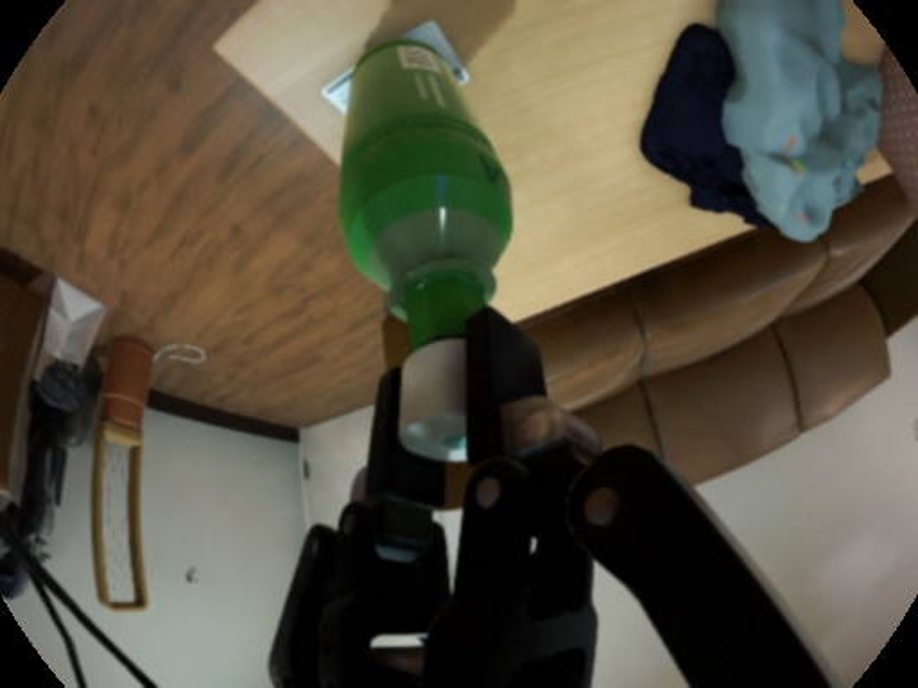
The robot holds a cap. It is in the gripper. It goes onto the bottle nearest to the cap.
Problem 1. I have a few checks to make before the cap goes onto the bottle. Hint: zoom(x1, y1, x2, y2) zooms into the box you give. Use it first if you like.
zoom(370, 260, 580, 470)
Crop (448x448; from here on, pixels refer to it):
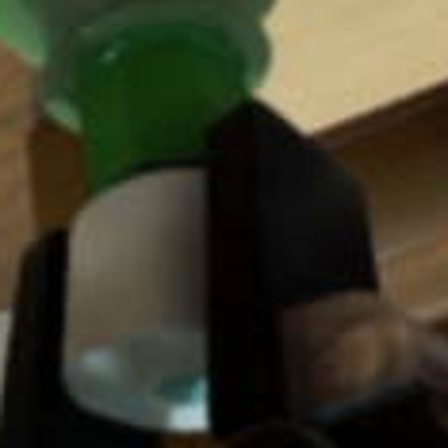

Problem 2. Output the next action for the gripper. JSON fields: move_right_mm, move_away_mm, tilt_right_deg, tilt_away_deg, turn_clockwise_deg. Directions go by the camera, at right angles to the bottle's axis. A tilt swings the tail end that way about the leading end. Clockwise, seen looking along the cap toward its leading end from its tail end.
{"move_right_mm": 0.1, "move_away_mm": 0.3, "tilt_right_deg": 7, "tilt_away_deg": 12, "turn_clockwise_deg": 0}

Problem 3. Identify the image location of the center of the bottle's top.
(181, 197)

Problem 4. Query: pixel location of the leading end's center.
(188, 239)

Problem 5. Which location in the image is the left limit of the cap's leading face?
(73, 249)

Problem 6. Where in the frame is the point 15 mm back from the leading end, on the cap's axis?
(193, 345)

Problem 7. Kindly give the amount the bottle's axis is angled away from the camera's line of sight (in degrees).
65

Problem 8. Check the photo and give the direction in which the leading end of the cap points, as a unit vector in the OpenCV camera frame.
[-0.04, -0.78, 0.62]

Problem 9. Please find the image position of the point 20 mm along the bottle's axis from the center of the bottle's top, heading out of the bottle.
(210, 343)

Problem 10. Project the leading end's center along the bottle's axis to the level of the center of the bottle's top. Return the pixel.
(179, 196)
